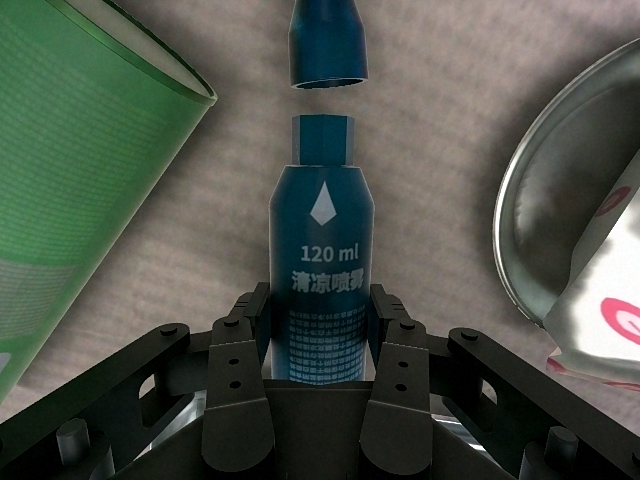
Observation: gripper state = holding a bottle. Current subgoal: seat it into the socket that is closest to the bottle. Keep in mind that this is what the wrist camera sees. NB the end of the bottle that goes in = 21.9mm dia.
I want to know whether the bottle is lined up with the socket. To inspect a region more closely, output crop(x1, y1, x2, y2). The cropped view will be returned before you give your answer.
crop(180, 0, 470, 290)
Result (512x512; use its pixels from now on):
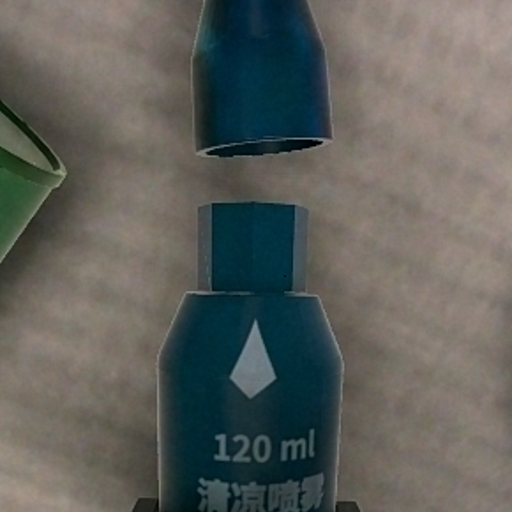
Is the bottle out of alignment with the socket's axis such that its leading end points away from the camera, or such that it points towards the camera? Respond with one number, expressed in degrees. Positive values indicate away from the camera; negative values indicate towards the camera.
5
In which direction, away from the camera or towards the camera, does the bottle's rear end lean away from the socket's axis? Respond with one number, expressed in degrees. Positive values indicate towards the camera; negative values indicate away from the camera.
5
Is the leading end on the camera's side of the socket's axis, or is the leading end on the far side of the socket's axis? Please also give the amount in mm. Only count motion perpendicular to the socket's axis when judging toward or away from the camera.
Can't tell exactly from this view: somewhere between 6.0 mm to the camera's side and 8.0 mm to the far side. I'd look again from closer, or from another side.
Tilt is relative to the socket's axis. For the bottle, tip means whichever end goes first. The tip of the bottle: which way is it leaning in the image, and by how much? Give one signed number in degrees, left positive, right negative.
-6°
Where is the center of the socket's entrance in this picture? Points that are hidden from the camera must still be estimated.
x=263, y=148
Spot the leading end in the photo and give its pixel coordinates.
x=253, y=208
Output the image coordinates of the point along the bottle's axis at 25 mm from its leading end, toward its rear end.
x=250, y=326
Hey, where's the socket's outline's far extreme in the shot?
x=263, y=154
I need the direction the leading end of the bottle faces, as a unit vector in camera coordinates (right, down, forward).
[0.02, -0.97, -0.24]
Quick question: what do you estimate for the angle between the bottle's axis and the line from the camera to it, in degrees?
84
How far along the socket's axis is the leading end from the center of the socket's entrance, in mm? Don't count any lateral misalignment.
11.7 mm
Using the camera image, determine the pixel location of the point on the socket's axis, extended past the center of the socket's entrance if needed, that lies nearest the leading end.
x=267, y=207
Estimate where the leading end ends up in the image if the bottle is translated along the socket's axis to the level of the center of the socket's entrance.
x=248, y=148
